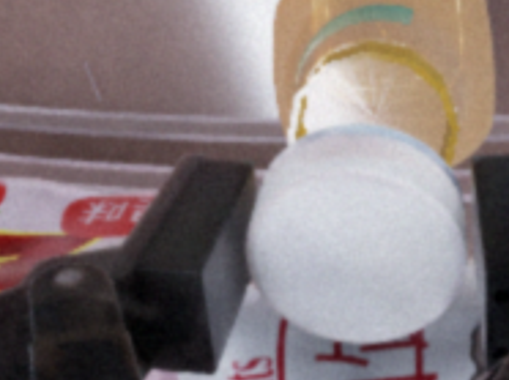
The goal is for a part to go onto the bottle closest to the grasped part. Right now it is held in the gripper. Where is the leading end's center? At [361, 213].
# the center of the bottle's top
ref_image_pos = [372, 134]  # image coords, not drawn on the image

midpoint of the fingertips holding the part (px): [366, 195]
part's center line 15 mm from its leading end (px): [355, 258]
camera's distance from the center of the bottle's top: 16.9 cm
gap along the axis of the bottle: 7.5 mm
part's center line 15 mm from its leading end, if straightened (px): [355, 243]

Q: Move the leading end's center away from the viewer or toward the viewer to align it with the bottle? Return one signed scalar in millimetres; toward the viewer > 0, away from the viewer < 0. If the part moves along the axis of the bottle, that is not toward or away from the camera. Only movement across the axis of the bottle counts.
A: +13.9

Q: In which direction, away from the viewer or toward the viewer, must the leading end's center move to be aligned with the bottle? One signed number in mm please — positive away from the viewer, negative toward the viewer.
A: -13.9

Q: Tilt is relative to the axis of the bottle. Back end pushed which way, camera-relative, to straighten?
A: Toward the camera.

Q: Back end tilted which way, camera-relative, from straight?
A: Away from the camera.
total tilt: 12°
